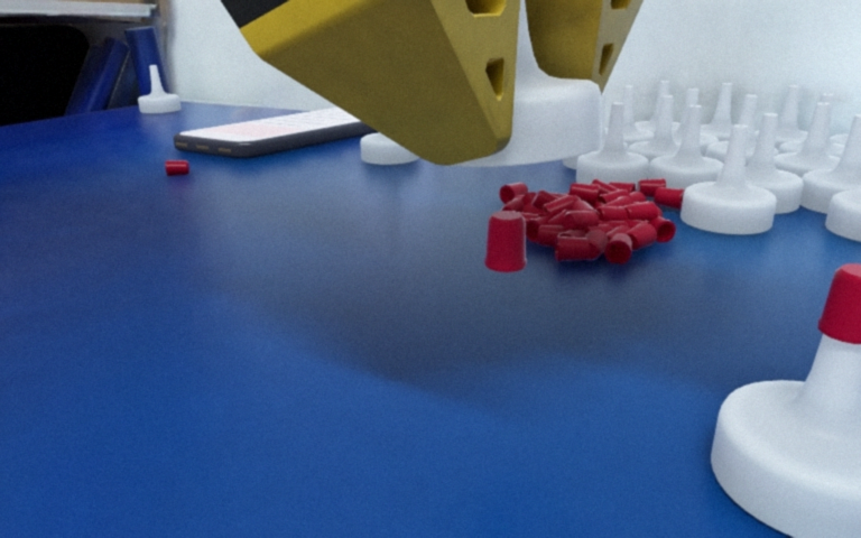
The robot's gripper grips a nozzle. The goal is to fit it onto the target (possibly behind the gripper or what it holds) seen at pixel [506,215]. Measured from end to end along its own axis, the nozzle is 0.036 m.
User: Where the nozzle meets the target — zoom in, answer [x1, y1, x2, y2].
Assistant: [390, 40, 650, 300]
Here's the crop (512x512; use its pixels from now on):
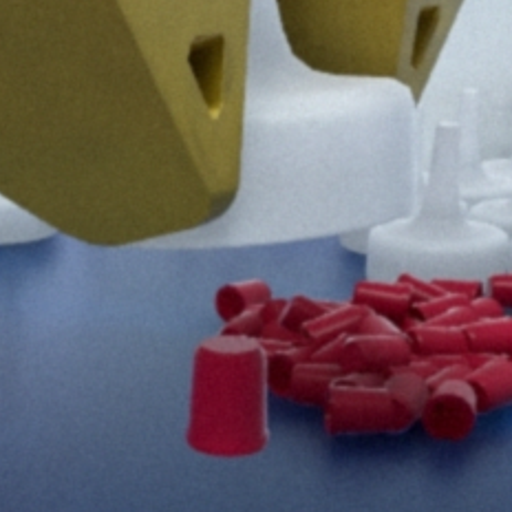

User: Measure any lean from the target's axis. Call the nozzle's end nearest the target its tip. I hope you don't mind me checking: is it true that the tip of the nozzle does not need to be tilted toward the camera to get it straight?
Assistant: Yes

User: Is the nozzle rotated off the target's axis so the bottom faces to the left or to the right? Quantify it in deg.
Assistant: Right, 5.1°

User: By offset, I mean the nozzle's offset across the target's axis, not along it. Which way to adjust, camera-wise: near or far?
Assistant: Near.

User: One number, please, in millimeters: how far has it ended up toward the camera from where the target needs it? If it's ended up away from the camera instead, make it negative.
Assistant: -1.1 mm

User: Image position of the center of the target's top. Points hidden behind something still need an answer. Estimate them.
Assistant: (229, 343)

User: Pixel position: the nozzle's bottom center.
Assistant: (245, 216)

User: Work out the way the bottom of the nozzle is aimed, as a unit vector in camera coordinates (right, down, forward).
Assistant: [0.10, 0.94, 0.32]

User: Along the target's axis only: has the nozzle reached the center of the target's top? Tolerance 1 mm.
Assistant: No

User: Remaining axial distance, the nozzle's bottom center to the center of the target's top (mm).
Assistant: 12.6 mm

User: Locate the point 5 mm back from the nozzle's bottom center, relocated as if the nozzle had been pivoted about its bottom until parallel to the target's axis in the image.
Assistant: (247, 164)

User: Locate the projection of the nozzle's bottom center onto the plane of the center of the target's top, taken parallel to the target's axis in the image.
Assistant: (241, 340)
